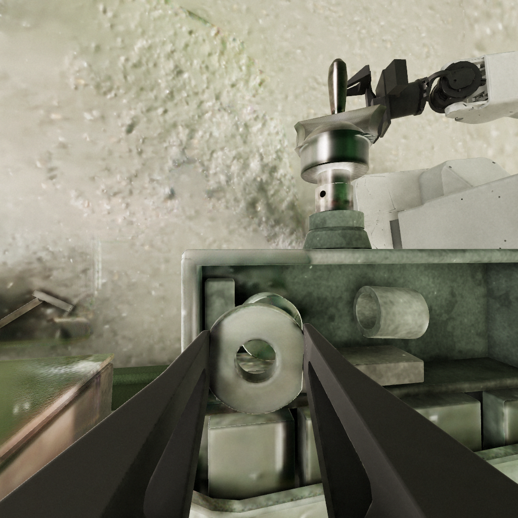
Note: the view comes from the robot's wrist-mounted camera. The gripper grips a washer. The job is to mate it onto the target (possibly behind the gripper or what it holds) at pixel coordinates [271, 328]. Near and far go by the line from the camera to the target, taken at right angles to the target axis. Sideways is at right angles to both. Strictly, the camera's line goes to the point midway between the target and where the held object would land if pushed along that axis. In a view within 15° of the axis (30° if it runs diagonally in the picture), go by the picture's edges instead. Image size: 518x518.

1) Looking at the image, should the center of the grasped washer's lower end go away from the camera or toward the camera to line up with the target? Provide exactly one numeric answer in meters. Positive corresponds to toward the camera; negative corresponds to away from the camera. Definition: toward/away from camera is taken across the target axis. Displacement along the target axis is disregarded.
-0.0072

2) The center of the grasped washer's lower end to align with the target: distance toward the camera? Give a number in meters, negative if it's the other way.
-0.0072

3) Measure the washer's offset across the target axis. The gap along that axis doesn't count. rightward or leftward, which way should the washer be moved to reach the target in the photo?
rightward

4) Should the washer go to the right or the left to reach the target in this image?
The right

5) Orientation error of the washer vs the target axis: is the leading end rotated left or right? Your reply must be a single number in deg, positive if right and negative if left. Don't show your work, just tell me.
8

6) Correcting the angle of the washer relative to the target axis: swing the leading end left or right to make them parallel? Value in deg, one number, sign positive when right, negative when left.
-8
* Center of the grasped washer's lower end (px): [256, 354]
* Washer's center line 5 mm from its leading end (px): [255, 359]
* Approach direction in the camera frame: [-0.14, 0.01, 0.99]
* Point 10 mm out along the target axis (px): [274, 333]
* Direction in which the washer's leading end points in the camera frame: [-0.01, -0.05, 1.00]
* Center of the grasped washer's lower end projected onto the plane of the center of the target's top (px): [247, 329]
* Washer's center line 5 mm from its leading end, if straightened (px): [257, 358]
